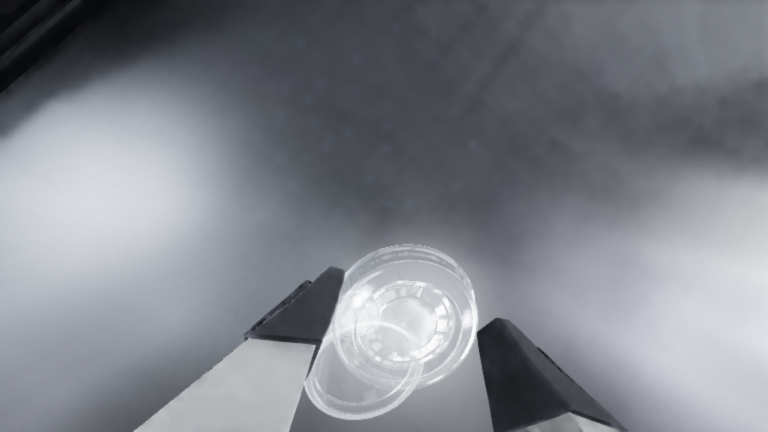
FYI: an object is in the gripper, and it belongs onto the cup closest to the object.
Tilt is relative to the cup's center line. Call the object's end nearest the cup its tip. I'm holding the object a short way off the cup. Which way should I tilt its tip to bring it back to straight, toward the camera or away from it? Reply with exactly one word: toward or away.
toward
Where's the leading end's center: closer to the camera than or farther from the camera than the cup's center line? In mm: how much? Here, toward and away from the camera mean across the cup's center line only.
closer, 23 mm
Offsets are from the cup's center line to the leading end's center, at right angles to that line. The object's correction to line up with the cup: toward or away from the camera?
Away
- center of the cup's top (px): (366, 372)
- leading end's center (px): (403, 315)
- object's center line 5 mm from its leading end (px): (406, 325)
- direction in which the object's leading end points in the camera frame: [-0.09, -0.21, 0.97]
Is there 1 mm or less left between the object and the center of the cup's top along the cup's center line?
no
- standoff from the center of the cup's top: 6 mm
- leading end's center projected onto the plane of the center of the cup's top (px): (398, 304)
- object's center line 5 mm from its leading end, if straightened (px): (408, 325)
